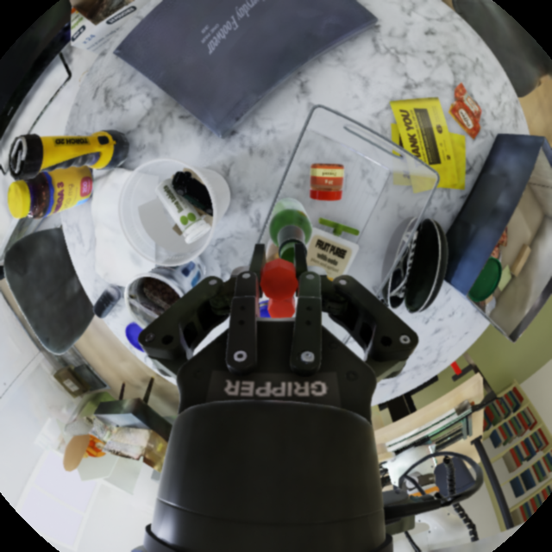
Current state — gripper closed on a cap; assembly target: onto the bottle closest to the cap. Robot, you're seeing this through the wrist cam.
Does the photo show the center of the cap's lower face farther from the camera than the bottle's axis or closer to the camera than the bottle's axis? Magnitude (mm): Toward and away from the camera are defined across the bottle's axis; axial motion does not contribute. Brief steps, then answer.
Leading end at [279, 275], bottle at [293, 259]
Gap along the axis ≈ 31.7 mm
Pushed straight on, it lands at [280, 258]
Its miss has a component of 1.5 px closer to the camera
Scale that way ≈ 1.18 px/mm
Offset = 1.5 / 1.18 = 1.3 mm
=> Closer, 1.3 mm
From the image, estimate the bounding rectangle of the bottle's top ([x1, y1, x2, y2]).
[280, 247, 306, 270]
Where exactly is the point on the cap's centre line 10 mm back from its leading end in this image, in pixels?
[279, 281]
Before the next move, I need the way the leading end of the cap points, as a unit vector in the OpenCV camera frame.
[0.03, -0.38, 0.92]
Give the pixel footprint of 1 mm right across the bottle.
1.3
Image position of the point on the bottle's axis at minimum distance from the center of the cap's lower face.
[295, 277]
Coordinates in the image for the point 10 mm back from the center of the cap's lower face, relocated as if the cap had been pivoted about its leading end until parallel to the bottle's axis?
[279, 282]
